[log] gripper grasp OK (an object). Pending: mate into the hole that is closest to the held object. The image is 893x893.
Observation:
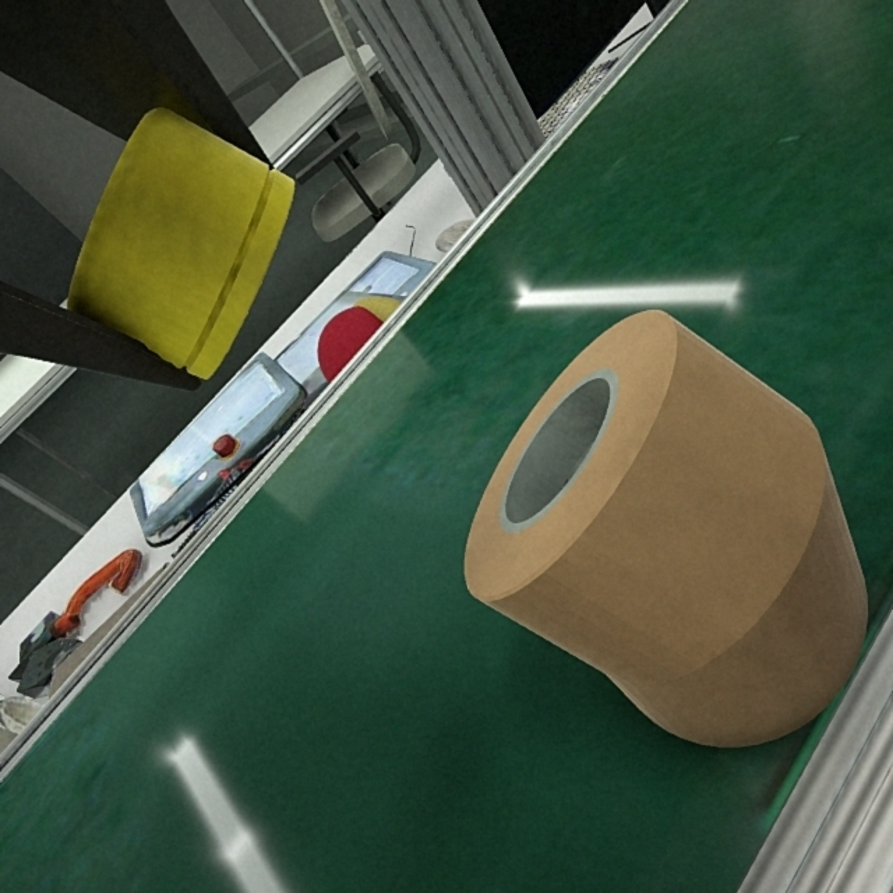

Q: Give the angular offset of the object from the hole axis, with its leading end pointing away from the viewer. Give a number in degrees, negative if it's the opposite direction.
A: 18

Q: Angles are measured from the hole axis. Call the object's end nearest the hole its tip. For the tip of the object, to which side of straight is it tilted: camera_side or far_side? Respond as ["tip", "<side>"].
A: ["tip", "far_side"]

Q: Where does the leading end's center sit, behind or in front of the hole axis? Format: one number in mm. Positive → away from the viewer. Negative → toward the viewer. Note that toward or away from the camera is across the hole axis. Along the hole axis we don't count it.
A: -23.9

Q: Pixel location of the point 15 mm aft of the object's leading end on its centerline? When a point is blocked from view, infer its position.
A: (143, 230)

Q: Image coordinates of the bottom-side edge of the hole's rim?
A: (508, 519)

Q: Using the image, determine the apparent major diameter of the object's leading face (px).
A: 218 px

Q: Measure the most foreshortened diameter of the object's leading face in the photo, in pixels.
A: 23 px

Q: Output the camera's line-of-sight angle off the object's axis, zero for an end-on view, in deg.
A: 84 degrees

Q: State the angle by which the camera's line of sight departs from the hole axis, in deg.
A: 72 degrees

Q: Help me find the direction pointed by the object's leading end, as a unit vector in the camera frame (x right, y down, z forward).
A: [0.82, 0.35, 0.45]

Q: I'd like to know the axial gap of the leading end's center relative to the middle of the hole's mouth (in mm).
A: 61.4 mm

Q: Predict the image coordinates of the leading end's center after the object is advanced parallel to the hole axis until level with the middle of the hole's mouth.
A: (580, 493)

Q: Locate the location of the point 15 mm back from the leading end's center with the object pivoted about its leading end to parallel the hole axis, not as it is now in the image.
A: (155, 222)
